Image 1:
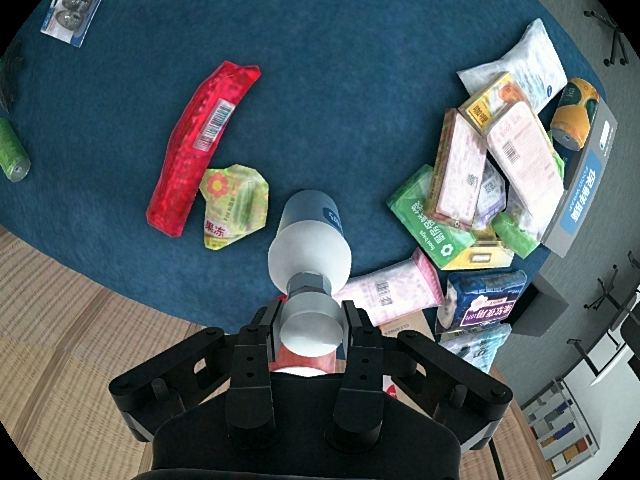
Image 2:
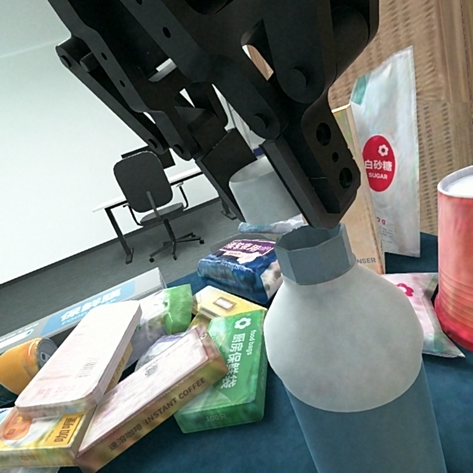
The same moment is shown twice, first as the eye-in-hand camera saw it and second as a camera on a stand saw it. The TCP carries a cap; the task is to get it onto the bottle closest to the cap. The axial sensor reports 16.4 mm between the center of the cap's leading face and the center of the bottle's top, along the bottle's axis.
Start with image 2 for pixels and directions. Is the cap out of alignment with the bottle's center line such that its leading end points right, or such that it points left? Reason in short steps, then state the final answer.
Leading end at [286, 202]
10 mm back along its center line: [277, 179]
If it were straight, that would be at [279, 178]
The difference has a component of 2.0 px left
At about 2.61 px/mm, that's 2.0 / 2.61 = 0.8 mm
Its rear end leans asin(0.8 / 10) = 5° that way, so its leading end points right
So: Right

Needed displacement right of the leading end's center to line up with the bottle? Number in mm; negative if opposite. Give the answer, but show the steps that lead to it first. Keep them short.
Leading end at [286, 202], bottle at [308, 235]
Gap along the axis ≈ 16.4 mm
Pushed straight on, it lands at [298, 239]
Its miss has a component of 10.8 px left
Scale that way ≈ 2.46 px/mm
Offset = 10.8 / 2.46 = 4.4 mm
So: 4.4

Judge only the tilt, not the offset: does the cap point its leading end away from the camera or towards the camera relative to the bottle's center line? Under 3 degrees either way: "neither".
Away
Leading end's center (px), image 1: [311, 316]
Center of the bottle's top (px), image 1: [308, 303]
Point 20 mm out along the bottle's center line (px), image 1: [308, 325]
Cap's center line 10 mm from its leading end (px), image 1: [311, 327]
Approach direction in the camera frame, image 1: [-0.03, -0.48, 0.88]
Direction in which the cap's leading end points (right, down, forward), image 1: [-0.02, -0.38, 0.93]
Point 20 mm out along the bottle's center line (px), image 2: [294, 189]
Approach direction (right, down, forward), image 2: [0.33, 0.90, 0.29]
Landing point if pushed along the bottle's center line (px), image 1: [311, 298]

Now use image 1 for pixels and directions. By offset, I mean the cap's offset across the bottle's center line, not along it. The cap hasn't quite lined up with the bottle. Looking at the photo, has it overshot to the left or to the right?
It has overshot to the right.

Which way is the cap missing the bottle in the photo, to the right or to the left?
It's missing it to the right.

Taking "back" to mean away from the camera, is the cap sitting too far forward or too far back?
too far forward

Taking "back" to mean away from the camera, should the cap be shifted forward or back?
back
